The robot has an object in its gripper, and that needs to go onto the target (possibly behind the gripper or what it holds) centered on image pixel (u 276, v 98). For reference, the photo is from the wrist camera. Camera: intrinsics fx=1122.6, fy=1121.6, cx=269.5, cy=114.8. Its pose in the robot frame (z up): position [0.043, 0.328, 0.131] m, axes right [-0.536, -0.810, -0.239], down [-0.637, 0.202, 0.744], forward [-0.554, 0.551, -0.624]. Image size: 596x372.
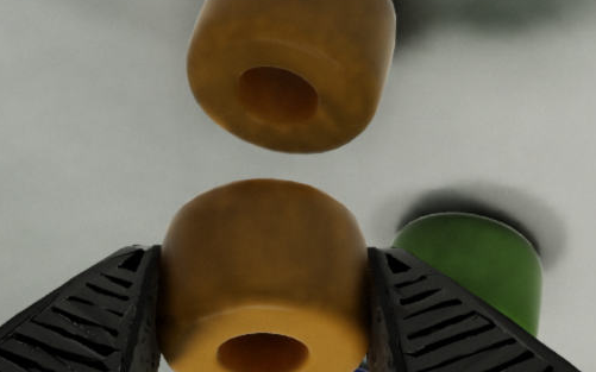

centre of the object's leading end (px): (264, 230)
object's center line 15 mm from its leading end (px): (263, 327)
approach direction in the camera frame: [0.24, -0.74, 0.62]
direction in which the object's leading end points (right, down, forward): [0.01, -0.77, 0.64]
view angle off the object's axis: 56°

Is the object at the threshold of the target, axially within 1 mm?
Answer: no
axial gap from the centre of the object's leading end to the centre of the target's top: 14 mm
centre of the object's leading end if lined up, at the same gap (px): (251, 175)
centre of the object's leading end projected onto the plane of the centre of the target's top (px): (287, 154)

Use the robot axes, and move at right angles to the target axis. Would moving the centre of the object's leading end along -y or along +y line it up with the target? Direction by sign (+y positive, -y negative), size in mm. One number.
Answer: -5

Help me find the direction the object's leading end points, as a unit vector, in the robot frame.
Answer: [0.13, 0.19, -0.97]

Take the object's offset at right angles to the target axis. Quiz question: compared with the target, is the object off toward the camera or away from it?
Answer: Away from it

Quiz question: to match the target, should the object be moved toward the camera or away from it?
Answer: Toward it

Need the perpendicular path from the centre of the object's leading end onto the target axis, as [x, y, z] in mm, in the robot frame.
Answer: [11.0, -5.2, 0.0]

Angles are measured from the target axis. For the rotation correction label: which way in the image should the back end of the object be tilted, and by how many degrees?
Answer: Left, 13°

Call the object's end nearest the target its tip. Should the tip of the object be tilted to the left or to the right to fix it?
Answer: The tip should be tilted to the right.
